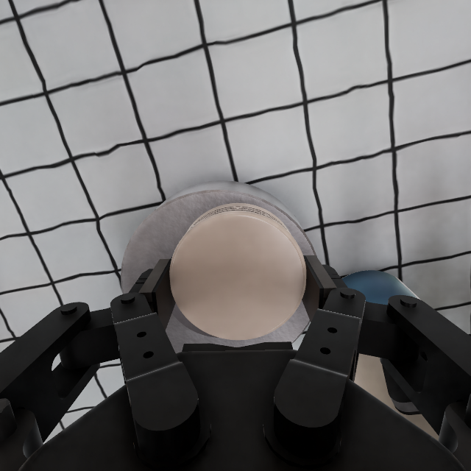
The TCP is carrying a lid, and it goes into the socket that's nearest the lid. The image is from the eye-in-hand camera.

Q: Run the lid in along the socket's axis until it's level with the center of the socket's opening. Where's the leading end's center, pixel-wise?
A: (238, 257)

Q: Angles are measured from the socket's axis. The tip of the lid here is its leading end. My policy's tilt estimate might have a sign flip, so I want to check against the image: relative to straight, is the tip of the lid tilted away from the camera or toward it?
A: The tip is tilted away from the camera.

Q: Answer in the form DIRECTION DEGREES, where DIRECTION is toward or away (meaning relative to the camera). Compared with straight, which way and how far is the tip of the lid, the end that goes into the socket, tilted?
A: away 5

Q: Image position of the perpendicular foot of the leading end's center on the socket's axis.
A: (219, 293)

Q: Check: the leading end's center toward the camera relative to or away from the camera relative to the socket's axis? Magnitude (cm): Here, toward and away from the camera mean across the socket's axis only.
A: Toward, 2.12 cm

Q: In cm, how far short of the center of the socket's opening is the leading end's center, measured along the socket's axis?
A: 0.54 cm

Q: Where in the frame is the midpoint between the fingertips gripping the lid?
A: (238, 275)

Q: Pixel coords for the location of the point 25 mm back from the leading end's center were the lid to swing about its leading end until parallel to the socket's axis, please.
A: (237, 282)

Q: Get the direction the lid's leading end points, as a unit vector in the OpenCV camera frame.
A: [0.01, -0.25, 0.97]

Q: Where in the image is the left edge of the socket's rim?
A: (162, 283)

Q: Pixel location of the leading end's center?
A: (238, 261)

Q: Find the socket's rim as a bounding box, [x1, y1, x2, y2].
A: [162, 234, 278, 337]

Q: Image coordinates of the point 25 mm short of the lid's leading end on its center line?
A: (237, 278)

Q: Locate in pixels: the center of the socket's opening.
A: (220, 289)

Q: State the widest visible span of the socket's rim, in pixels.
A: 116 px

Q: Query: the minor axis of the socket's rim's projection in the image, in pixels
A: 103 px

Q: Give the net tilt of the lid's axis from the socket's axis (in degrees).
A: 5°

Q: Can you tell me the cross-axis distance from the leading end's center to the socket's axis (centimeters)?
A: 2.28 cm
